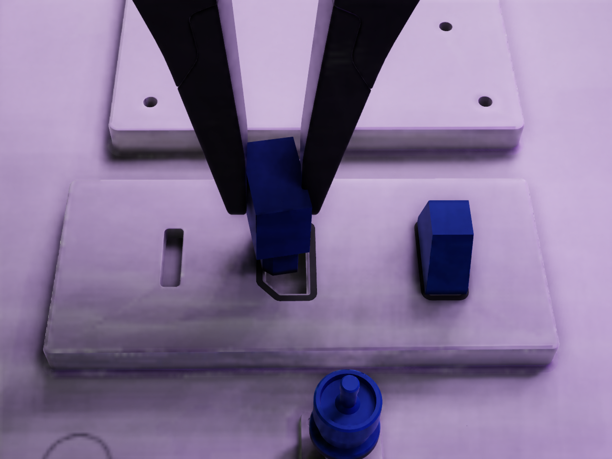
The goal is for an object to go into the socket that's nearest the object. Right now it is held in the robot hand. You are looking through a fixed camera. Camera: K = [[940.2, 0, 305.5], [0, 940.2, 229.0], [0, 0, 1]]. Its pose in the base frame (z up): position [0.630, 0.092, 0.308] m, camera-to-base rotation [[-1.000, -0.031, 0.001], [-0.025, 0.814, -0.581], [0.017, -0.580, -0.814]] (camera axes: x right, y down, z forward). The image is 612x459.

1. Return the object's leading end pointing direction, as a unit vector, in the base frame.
[0.01, 0.05, -1.00]
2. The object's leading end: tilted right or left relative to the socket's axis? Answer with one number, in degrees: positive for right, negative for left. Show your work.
Leading end at (274, 246)
20 mm back along its center line: (274, 192)
If it were straight, that would be at (273, 195)
The difference has a component of 1.5 px right
At about 4.49 px/mm, that's 1.5 / 4.49 = 0.3 mm
Its back end leans asin(0.3 / 20) = 1° that way, so its leading end points left
So: -1
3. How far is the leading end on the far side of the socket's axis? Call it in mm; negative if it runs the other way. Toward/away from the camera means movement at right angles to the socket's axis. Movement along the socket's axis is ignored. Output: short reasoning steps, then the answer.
Leading end at (274, 246), socket at (286, 259)
Gap along the axis ≈ 0.7 mm
Pushed straight in, it lands at (274, 248)
Its miss has a component of 11.2 px farther from the camera
Scale that way ≈ 3.46 px/mm
Offset = 11.2 / 3.46 = 3.2 mm
So: 3.2
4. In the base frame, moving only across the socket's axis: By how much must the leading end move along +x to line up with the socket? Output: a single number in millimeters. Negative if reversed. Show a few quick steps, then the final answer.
Move right ≈ 2.8 mm, along [-1.00, -0.05, 0.00]
Move farther from the camera ≈ -3.2 mm, along [0.05, -1.00, 0.00]
x: 2.8 × -1.0 + -3.2 × 0.05 = -3.0 mm
So: -3.0
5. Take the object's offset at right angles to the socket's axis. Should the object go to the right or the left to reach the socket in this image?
The right
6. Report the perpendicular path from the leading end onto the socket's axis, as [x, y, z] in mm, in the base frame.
[-3.0, 3.1, 0.0]
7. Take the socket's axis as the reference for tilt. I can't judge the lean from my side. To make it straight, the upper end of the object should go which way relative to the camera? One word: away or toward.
toward
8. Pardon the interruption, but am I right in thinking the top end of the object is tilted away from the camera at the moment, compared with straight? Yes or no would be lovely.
Yes
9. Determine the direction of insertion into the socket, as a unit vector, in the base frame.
[0.00, 0.00, -1.00]
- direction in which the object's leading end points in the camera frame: [-0.03, 0.62, 0.78]
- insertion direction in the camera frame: [-0.02, 0.58, 0.81]
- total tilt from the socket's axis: 3 deg
